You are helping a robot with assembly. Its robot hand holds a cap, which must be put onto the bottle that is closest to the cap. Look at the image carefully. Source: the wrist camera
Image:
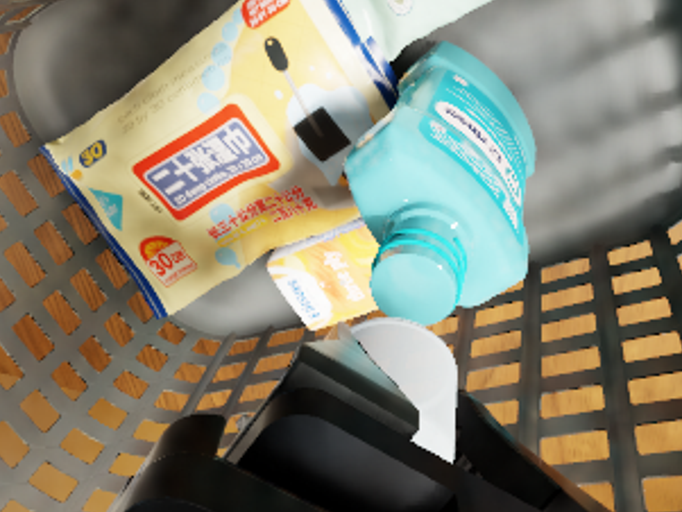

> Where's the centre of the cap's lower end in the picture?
(392, 361)
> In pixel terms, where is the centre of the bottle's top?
(411, 292)
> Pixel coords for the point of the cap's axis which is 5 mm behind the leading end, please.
(390, 374)
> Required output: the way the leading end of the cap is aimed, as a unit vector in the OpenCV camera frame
[0.10, -0.49, 0.86]
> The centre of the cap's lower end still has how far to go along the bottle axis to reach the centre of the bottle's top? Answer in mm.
23.8 mm
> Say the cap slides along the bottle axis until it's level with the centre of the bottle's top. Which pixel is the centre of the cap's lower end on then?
(409, 308)
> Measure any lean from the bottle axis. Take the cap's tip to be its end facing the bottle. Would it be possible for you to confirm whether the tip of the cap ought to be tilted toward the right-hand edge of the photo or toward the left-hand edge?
It ought to be tilted toward the right-hand edge.
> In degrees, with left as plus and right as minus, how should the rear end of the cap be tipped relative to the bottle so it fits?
+8°
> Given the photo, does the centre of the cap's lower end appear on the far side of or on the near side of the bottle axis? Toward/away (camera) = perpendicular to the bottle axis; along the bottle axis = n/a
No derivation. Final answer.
Far side
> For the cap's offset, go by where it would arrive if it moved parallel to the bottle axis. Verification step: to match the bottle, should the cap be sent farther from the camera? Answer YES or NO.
NO
